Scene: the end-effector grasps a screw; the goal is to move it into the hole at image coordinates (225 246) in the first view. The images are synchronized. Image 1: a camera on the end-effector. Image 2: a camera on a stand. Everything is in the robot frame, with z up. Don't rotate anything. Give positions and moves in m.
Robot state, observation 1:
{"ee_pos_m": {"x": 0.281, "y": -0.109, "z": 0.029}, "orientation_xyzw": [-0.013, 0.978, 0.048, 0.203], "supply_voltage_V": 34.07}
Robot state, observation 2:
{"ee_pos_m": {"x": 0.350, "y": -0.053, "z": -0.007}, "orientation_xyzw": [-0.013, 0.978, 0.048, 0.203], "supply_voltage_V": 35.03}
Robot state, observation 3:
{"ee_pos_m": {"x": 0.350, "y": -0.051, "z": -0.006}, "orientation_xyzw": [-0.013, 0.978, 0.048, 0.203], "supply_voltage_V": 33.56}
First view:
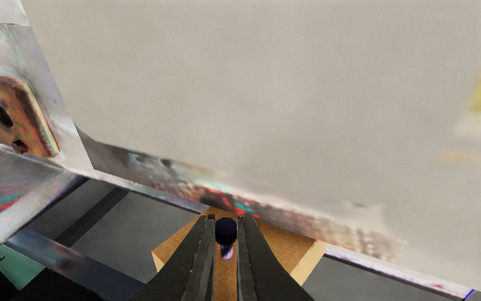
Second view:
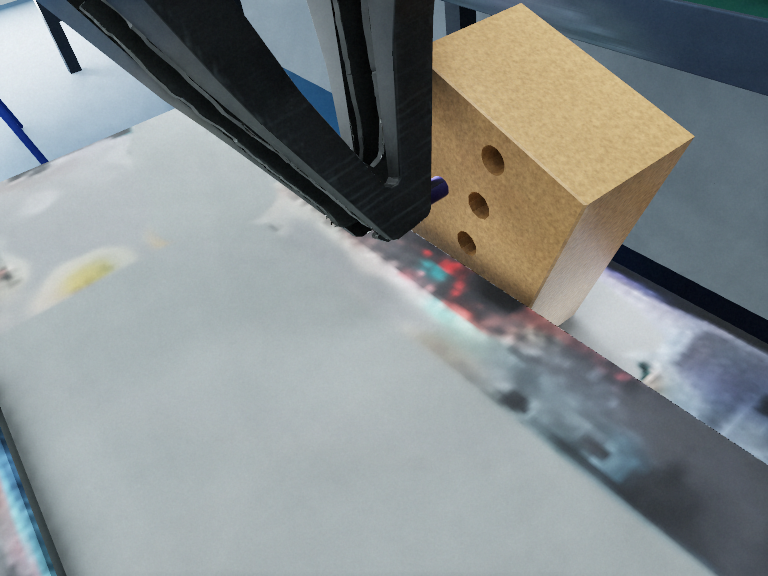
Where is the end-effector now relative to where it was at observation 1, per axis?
{"x": 0.069, "y": 0.058, "z": -0.035}
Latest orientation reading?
[-0.013, 0.978, 0.048, 0.203]
